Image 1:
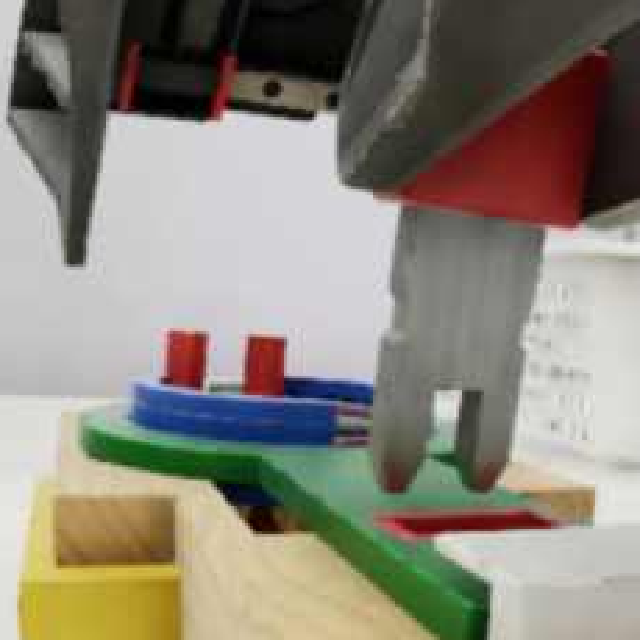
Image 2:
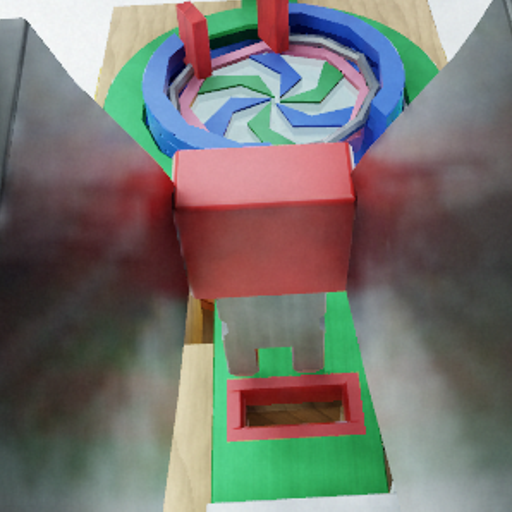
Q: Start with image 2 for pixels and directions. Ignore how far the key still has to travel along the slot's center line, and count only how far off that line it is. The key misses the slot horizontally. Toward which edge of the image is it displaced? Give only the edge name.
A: left
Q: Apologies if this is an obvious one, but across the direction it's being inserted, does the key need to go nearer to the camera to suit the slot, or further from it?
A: nearer
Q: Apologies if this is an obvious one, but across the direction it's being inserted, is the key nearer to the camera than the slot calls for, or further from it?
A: further
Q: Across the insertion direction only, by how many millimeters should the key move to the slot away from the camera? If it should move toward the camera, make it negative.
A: -6.0 mm
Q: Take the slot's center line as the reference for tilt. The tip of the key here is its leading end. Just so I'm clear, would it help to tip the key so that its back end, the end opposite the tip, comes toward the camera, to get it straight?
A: No
